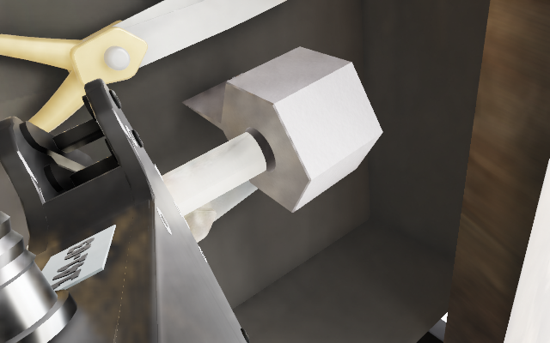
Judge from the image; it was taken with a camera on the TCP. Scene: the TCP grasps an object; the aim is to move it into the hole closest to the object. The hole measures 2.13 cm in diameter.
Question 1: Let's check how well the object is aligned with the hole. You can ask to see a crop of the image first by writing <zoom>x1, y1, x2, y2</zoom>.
<zoom>140, 90, 300, 250</zoom>
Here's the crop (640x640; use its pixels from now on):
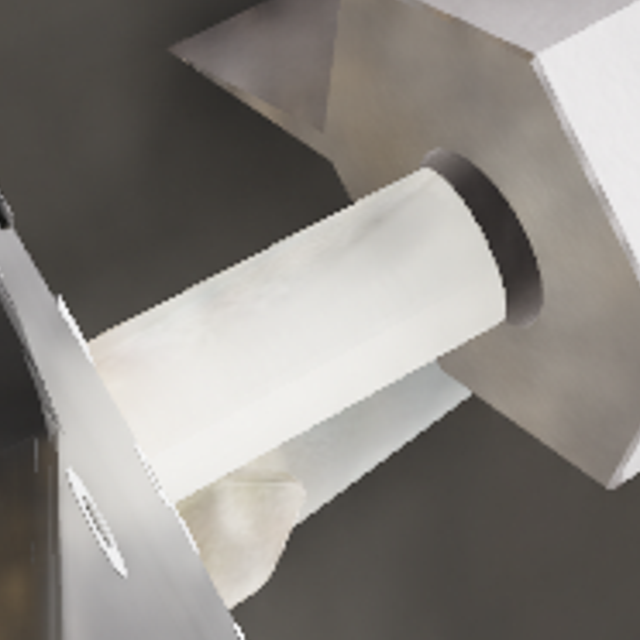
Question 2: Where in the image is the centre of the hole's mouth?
(479, 239)
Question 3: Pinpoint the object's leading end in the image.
(463, 244)
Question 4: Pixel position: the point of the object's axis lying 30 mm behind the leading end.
(210, 379)
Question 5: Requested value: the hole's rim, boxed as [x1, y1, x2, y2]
[418, 148, 542, 326]
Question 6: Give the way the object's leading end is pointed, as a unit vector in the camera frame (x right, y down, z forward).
[0.84, -0.47, 0.27]
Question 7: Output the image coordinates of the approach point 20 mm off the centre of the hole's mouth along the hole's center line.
(324, 329)
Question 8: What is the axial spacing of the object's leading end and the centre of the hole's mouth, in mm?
1.6 mm
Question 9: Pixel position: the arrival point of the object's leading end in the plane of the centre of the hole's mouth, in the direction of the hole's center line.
(475, 237)
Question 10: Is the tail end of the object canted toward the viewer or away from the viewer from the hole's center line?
Away
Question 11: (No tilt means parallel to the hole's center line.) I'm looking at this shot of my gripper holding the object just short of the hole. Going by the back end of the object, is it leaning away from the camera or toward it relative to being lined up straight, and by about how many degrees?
Away from the camera, 10°
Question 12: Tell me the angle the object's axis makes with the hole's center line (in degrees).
10°
